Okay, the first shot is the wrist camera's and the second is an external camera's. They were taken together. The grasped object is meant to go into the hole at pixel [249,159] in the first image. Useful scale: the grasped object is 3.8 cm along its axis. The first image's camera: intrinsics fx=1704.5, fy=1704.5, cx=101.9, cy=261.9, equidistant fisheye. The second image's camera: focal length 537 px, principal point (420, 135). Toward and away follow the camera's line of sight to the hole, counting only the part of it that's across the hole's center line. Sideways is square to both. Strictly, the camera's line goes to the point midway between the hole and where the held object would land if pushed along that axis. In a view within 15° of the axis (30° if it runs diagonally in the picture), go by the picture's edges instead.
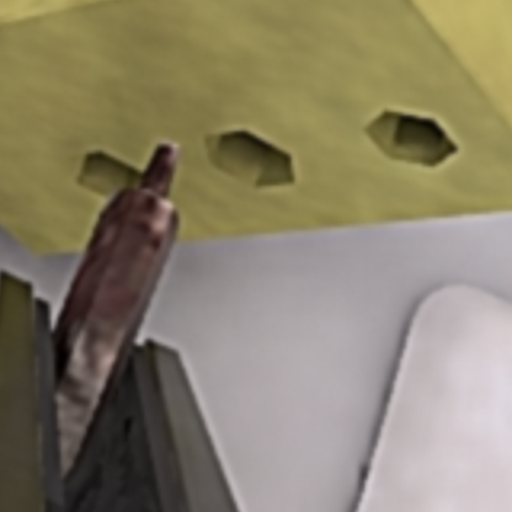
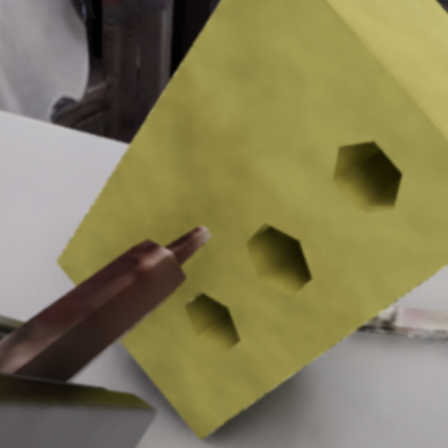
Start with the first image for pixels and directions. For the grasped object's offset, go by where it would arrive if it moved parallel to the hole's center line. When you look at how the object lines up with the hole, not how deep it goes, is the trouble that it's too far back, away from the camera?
No
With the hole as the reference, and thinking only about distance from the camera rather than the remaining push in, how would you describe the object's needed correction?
Further from the camera
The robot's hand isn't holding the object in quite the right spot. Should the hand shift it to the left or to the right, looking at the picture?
It should shift it to the right.
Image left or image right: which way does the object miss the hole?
Image left
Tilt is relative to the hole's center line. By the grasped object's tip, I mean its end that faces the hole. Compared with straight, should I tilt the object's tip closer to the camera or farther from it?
Farther from the camera.
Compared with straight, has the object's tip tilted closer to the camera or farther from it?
Closer to the camera.
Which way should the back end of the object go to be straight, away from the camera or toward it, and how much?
Toward the camera, 9 degrees.
